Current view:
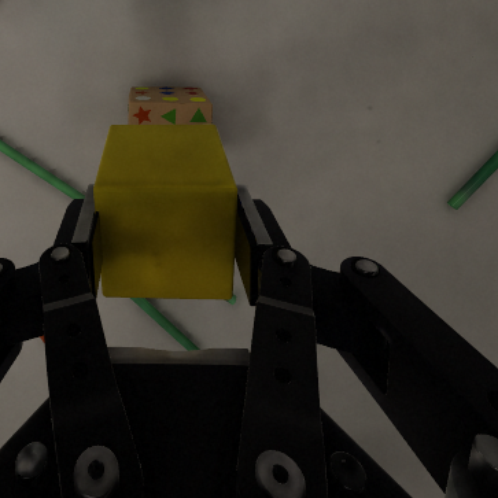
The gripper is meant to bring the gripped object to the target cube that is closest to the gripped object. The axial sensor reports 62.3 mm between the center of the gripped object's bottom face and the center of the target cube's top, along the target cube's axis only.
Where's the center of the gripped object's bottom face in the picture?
(163, 169)
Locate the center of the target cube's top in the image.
(169, 143)
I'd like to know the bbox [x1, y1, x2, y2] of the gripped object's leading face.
[109, 122, 216, 212]
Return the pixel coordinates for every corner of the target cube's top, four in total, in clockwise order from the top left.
(128, 101), (213, 104), (208, 184), (126, 181)
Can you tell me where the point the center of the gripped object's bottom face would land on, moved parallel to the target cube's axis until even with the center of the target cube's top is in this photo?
(159, 130)
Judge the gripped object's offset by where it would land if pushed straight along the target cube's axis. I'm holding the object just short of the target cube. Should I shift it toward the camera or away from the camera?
I should shift it away from the camera.
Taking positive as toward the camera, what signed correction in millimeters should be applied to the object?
-9.1 mm
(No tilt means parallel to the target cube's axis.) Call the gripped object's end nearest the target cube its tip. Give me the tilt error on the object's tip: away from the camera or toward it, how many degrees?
Toward the camera, 10°
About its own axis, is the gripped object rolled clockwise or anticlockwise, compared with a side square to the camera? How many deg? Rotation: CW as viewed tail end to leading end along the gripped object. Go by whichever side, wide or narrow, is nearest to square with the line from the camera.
1 deg clockwise
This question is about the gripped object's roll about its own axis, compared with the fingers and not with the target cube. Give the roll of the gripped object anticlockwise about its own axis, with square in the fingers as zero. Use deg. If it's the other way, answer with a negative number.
0
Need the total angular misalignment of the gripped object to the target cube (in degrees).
10
